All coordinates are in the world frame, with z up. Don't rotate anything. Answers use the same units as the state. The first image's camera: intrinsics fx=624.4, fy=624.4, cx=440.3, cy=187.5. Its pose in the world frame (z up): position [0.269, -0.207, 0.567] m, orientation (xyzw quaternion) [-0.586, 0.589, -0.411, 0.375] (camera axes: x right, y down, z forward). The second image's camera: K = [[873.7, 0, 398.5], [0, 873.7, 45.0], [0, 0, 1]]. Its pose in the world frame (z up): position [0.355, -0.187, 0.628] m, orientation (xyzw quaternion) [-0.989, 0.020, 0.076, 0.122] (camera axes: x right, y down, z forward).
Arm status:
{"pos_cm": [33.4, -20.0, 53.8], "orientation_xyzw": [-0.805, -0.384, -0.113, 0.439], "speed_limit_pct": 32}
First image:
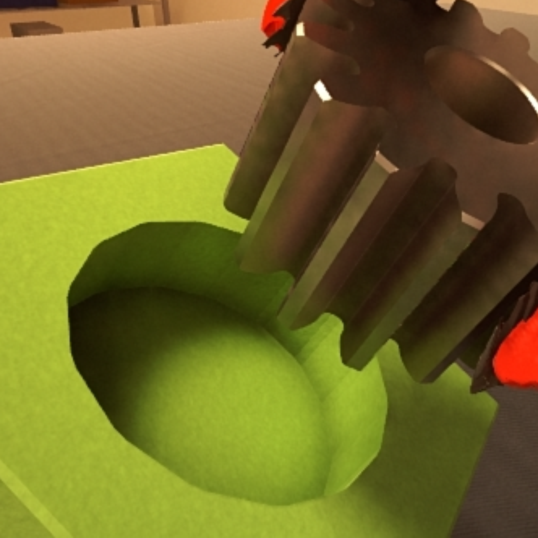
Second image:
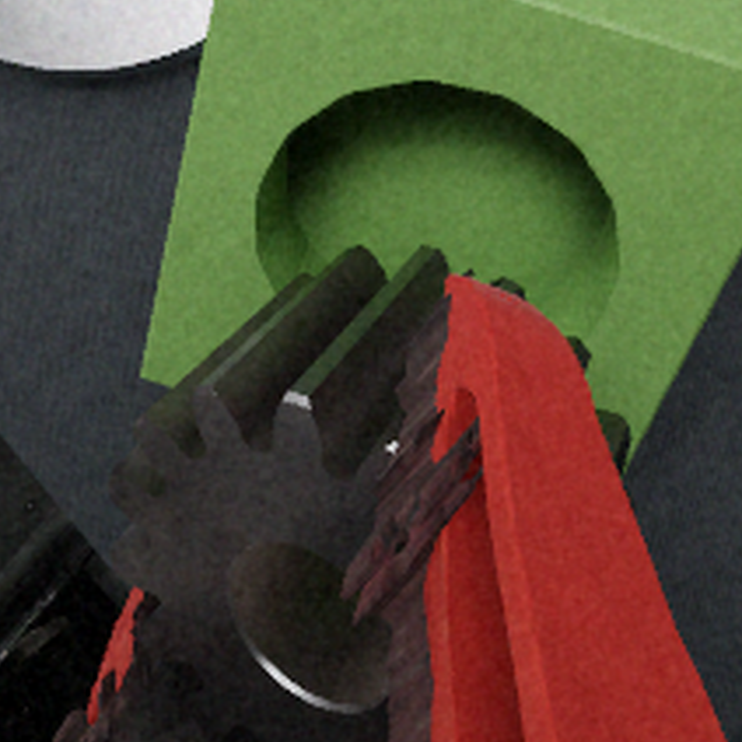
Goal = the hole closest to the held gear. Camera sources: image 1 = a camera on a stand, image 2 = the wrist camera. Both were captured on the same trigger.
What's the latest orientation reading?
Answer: [-0.805, -0.384, -0.113, 0.439]

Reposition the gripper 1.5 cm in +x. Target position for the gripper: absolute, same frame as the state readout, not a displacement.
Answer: [34.9, -20.0, 53.8]
